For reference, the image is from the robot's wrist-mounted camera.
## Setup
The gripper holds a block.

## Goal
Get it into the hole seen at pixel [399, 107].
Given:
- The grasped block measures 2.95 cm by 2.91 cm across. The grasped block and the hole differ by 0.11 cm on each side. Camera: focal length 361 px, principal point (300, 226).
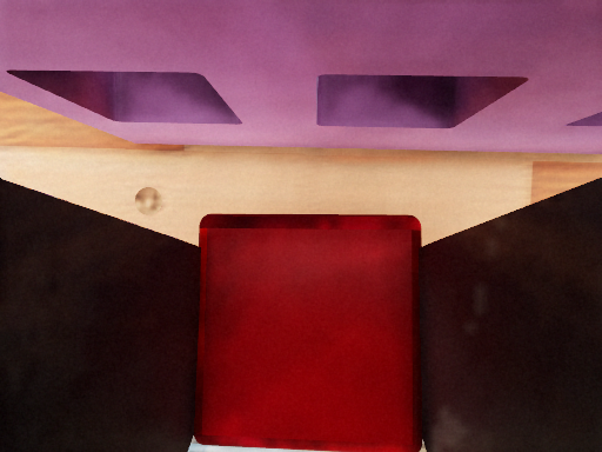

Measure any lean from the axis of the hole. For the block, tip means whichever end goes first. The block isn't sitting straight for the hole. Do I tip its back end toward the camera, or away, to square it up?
Away
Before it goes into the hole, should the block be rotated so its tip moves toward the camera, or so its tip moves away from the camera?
It should be rotated so its tip moves toward the camera.
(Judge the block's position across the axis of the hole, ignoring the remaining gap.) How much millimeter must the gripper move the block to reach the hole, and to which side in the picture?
14.6 mm to the right
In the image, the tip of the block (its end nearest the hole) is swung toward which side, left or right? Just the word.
left
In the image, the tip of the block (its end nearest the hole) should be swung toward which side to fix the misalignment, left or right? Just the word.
right
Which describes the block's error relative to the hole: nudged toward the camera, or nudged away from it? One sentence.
It's nudged toward the camera.
